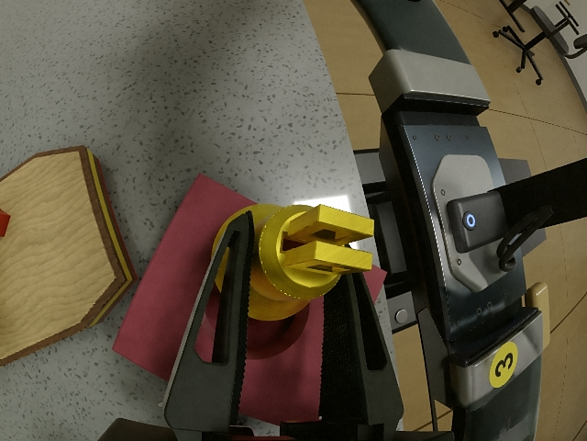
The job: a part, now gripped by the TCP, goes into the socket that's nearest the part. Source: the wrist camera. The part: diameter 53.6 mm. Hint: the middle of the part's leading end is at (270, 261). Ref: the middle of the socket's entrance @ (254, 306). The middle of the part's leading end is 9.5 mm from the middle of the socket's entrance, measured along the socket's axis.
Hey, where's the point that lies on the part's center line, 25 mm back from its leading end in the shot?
(292, 254)

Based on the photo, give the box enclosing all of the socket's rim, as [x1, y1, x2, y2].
[198, 250, 309, 359]

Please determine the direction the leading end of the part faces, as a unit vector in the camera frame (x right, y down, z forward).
[-0.40, 0.23, 0.89]

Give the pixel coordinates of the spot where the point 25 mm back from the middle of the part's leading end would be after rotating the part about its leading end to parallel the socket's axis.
(280, 259)

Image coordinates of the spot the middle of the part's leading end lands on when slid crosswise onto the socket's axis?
(256, 308)

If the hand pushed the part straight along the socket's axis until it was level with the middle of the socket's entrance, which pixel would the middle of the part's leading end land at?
(267, 261)

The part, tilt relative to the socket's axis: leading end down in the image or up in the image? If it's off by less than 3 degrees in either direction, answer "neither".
Down

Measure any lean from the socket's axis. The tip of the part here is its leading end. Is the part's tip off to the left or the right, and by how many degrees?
The left, 11°

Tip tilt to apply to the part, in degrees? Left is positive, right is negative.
-11°

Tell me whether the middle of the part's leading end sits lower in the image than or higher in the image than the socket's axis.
Higher

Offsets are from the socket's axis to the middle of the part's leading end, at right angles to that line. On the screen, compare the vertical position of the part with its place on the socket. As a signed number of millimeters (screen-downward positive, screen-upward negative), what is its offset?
-21.6 mm

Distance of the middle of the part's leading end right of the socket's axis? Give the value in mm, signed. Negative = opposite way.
6.3
